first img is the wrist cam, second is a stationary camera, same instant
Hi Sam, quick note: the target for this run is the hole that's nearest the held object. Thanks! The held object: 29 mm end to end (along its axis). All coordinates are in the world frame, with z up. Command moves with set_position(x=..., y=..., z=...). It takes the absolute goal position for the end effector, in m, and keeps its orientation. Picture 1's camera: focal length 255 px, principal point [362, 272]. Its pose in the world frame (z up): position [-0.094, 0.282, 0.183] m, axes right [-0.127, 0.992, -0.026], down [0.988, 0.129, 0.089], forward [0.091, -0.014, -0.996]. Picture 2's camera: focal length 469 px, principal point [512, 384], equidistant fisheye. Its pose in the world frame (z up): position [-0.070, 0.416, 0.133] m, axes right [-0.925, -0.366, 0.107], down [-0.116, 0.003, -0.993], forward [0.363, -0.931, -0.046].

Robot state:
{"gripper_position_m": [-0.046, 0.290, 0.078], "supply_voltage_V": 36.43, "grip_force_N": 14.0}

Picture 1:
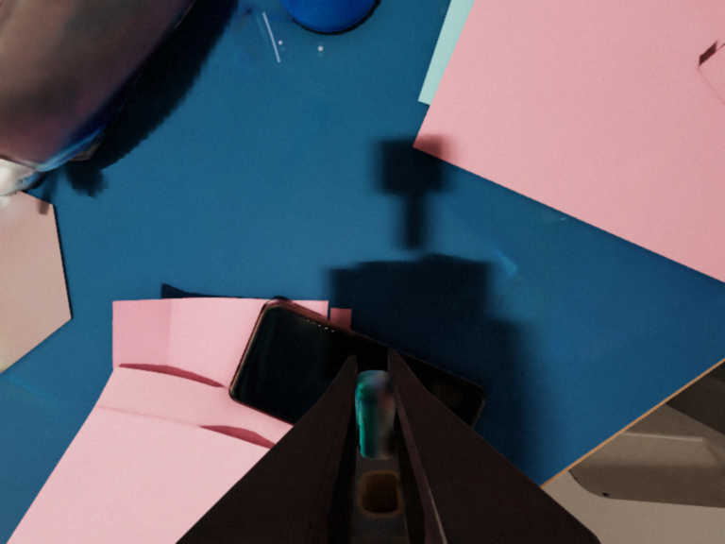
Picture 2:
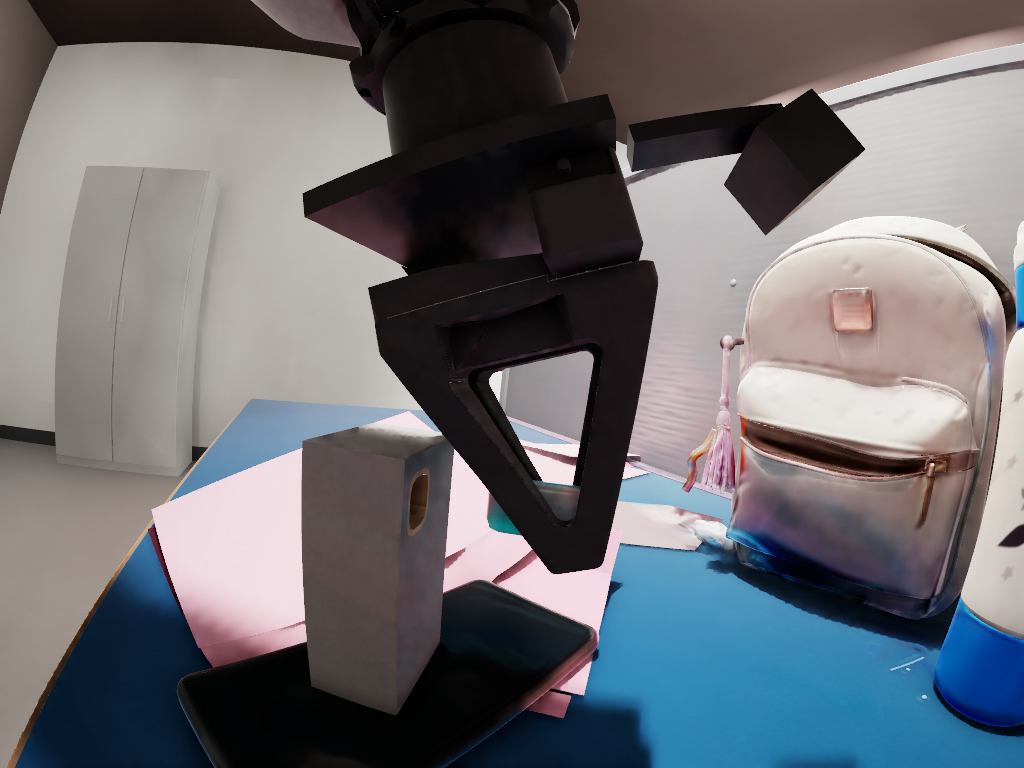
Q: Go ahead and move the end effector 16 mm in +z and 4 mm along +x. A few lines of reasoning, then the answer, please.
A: Now at [-0.046, 0.290, 0.078]
Move by [0.004, 0.000, 0.016]
x: -0.046 + 0.004 = -0.042
y: 0.290 + 0.000 = 0.290
z: 0.078 + 0.016 = 0.094
Final answer: set_position(x=-0.042, y=0.290, z=0.094)
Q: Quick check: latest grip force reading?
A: 14.0 N
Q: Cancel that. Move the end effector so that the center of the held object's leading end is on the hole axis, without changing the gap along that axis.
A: set_position(x=-0.046, y=0.290, z=0.074)
